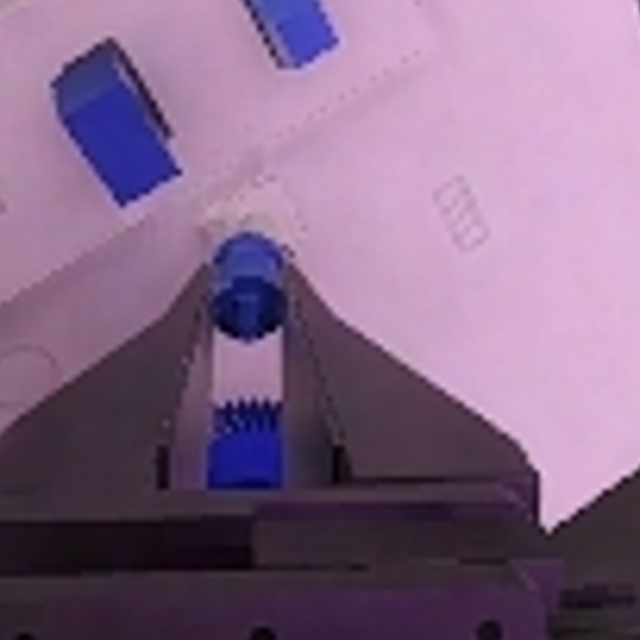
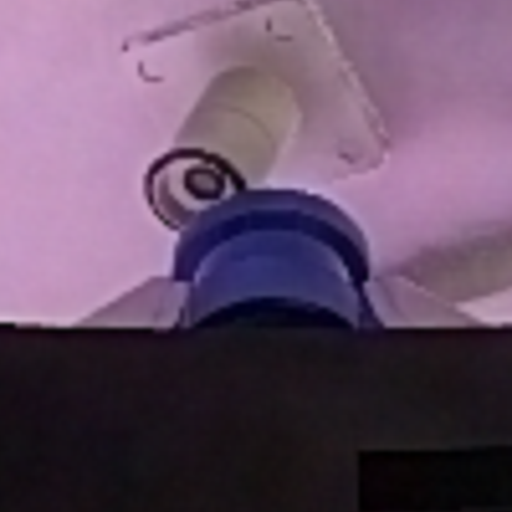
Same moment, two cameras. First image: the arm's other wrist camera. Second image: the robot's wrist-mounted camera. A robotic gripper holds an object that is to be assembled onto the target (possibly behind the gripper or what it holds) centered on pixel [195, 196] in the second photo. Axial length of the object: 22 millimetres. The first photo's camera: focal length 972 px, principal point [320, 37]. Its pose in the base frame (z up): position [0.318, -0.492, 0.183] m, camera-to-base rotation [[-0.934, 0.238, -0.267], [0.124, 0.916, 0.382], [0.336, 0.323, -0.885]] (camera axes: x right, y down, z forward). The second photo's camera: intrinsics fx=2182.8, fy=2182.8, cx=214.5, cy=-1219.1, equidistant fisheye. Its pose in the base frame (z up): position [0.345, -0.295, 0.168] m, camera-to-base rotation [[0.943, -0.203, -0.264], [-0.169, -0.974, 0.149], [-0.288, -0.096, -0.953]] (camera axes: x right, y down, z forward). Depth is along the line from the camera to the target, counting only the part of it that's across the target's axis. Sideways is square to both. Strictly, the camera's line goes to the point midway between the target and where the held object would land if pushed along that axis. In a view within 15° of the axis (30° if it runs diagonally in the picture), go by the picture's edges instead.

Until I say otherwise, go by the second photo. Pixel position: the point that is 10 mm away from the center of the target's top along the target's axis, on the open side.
[153, 261]
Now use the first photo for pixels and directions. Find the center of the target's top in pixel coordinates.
[277, 265]
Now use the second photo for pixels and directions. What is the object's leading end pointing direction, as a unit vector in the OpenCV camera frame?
[0.02, 0.09, 1.00]
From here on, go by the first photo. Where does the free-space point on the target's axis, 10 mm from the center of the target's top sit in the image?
[292, 293]
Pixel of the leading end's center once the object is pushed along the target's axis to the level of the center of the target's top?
[244, 256]
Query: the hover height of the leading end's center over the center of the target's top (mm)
3.0
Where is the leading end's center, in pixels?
[248, 264]
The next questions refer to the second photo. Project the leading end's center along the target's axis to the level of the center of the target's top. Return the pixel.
[282, 243]
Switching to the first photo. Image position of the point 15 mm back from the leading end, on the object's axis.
[248, 310]
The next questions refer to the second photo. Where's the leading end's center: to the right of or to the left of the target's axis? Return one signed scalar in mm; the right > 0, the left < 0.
7.6
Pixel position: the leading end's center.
[271, 262]
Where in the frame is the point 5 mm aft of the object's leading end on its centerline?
[271, 298]
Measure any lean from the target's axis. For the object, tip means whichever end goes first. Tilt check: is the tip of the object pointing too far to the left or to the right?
left
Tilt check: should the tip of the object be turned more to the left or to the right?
right
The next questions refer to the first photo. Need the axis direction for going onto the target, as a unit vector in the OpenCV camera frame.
[-0.34, -0.32, 0.88]
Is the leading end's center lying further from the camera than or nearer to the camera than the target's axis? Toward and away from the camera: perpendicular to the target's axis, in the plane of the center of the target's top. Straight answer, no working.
nearer
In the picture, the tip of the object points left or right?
right
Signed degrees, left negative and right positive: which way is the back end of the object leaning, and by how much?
-14°
